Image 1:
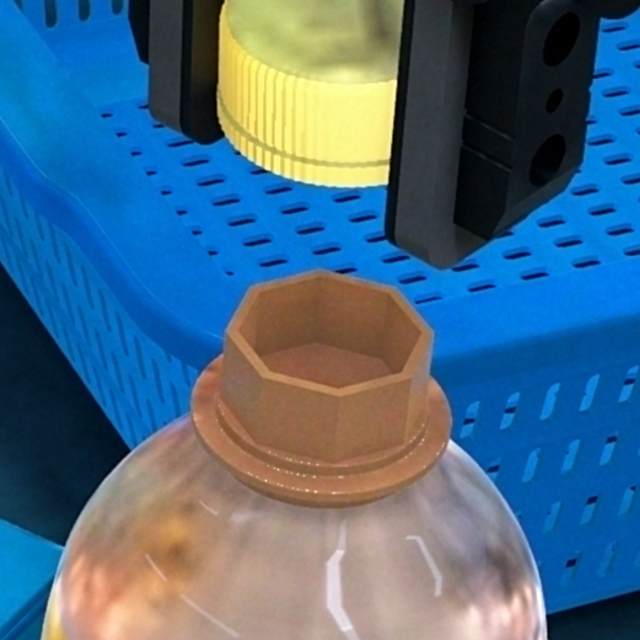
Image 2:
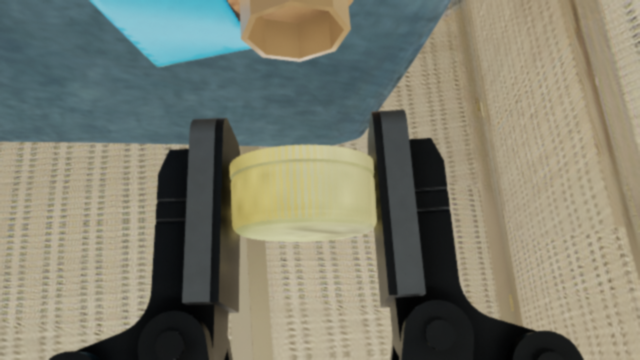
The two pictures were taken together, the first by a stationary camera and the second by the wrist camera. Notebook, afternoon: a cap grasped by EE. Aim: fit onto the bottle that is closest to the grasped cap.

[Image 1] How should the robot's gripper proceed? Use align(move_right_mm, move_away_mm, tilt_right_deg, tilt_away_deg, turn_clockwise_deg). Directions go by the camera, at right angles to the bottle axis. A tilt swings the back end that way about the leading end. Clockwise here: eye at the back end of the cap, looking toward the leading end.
align(0.2, -0.1, 4, 2, 0)
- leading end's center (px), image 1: [349, 109]
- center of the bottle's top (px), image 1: [330, 330]
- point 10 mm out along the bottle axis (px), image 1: [336, 263]
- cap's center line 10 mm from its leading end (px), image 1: [349, 37]
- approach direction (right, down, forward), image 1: [-0.06, 0.78, 0.62]
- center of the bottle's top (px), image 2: [295, 34]
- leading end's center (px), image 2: [302, 165]
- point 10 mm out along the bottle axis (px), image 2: [297, 73]
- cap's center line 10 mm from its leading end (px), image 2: [303, 212]
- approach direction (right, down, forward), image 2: [-0.07, -0.95, 0.31]
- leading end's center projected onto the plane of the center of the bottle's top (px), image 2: [294, 34]
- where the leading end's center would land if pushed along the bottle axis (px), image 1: [328, 330]
